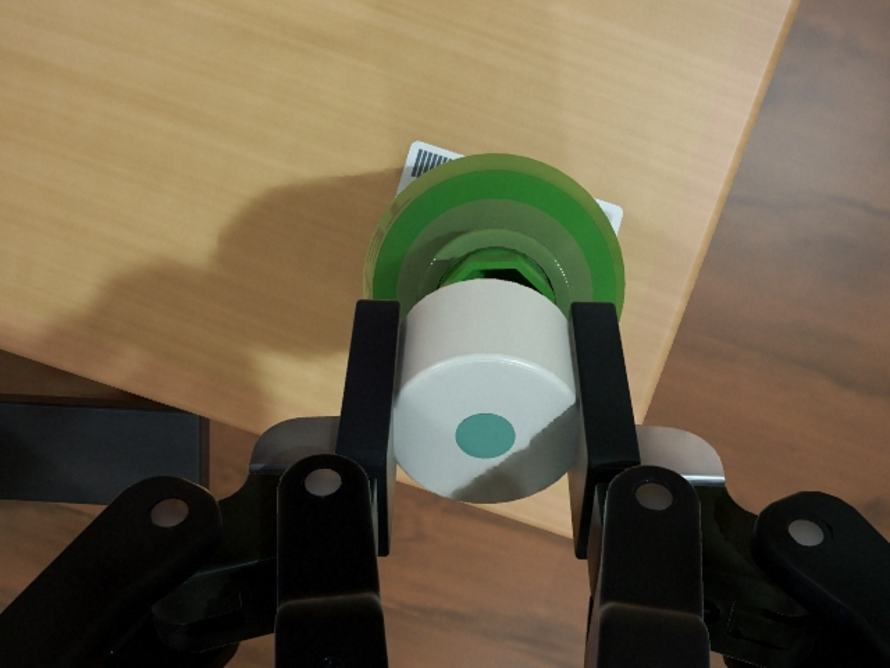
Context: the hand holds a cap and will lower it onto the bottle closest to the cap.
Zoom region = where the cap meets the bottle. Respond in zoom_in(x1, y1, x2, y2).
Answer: zoom_in(340, 210, 660, 530)
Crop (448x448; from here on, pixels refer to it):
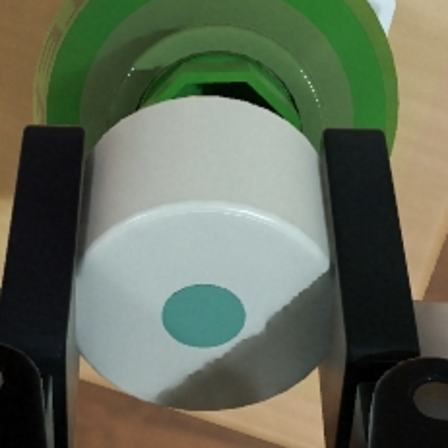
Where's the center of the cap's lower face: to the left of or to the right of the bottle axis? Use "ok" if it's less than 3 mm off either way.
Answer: ok
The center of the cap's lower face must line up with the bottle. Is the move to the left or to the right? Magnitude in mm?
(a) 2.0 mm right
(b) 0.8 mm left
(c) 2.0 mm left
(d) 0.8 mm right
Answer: a
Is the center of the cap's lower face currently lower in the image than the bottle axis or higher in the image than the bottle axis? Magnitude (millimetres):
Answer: Lower, 0.4 mm
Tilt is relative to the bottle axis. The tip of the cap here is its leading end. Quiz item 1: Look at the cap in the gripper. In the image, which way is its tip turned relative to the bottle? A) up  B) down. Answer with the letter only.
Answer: A
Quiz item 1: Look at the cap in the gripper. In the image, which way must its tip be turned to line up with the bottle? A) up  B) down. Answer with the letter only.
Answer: B
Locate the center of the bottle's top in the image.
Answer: (217, 154)
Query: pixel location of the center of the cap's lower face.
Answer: (203, 198)
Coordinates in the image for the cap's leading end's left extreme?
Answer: (76, 198)
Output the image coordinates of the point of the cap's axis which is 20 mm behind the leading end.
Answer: (203, 312)
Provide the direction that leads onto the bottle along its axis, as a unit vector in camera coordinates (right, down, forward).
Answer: [0.04, -0.16, 0.99]
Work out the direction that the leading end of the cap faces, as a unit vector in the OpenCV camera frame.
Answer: [0.03, -0.59, 0.80]
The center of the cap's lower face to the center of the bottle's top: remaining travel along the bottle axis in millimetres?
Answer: Can't tell exactly from nearly end-on: probably 21 to 42 mm. A side view would settle it.
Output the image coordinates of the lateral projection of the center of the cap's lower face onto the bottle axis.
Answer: (220, 195)
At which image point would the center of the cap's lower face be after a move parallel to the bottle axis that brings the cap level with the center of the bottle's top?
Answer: (203, 157)
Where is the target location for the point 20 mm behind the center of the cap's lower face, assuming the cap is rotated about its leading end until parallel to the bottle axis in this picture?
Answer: (203, 233)
